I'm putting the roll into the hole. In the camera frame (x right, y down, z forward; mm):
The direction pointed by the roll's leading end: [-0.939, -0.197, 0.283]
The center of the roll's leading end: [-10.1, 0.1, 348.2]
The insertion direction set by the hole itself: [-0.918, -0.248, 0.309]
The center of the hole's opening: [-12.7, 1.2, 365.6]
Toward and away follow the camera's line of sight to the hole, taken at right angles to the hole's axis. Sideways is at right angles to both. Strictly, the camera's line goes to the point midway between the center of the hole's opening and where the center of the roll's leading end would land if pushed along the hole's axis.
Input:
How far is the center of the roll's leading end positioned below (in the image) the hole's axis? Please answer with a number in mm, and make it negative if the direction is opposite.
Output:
-1.6
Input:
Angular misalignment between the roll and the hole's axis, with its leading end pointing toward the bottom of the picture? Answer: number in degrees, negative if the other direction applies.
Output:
3
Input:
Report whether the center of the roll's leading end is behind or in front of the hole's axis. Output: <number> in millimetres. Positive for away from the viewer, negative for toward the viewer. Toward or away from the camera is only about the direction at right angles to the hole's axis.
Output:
-15.8
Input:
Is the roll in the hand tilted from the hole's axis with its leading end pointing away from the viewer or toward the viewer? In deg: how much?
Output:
Toward, 1 deg
